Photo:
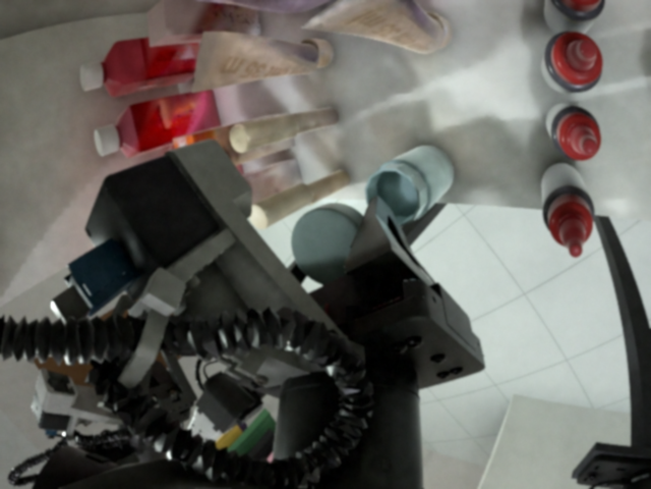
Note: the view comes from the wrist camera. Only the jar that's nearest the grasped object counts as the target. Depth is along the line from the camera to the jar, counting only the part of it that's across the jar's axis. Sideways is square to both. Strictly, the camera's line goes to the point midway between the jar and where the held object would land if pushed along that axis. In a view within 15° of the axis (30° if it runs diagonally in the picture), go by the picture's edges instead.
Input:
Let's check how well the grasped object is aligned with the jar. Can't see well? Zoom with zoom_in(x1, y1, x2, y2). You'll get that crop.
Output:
zoom_in(270, 140, 450, 320)
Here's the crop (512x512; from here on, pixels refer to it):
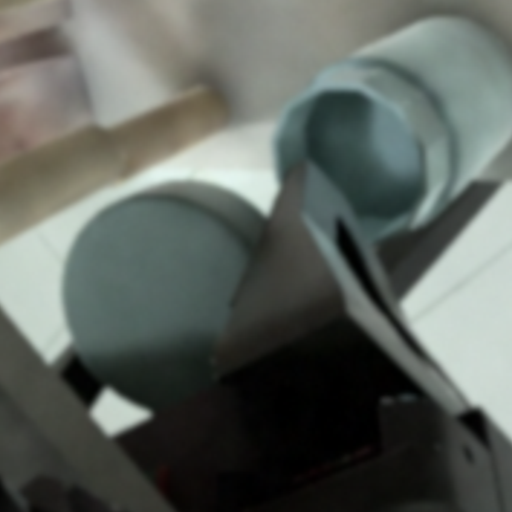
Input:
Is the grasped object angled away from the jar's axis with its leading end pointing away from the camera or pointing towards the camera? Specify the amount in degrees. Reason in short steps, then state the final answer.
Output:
Leading end at (195, 285)
10 mm back along its center line: (175, 301)
If it were straight, that would be at (164, 308)
The difference has a component of 10.7 px towards the camera
At about 3.8 px/mm, that's 10.7 / 3.8 = 2.8 mm
Its rear end leans asin(2.8 / 10) = 16° that way, so its leading end points away from the camera
Final answer: away, 16°
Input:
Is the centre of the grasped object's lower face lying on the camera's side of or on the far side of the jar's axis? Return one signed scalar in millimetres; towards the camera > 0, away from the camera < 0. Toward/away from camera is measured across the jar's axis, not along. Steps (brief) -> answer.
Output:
Leading end at (195, 285), jar at (346, 166)
Gap along the axis ≈ 34.3 mm
Pushed straight on, it lands at (283, 221)
Its miss has a component of 83.0 px away from the camera
Scale that way ≈ 3.87 px/mm
Offset = 83.0 / 3.87 = 21.4 mm
Final answer: -21.4
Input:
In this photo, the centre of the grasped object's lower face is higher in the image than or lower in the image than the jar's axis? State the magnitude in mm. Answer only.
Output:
lower, 1.5 mm
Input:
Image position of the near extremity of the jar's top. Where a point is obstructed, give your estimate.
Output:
(409, 120)
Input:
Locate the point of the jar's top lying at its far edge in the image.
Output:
(289, 208)
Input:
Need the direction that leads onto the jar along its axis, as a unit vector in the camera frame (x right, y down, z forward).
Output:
[0.59, -0.42, 0.69]
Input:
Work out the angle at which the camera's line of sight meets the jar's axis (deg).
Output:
32°
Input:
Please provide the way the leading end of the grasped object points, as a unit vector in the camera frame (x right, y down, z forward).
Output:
[0.41, -0.30, 0.86]
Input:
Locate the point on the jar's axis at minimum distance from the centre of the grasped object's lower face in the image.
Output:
(261, 227)
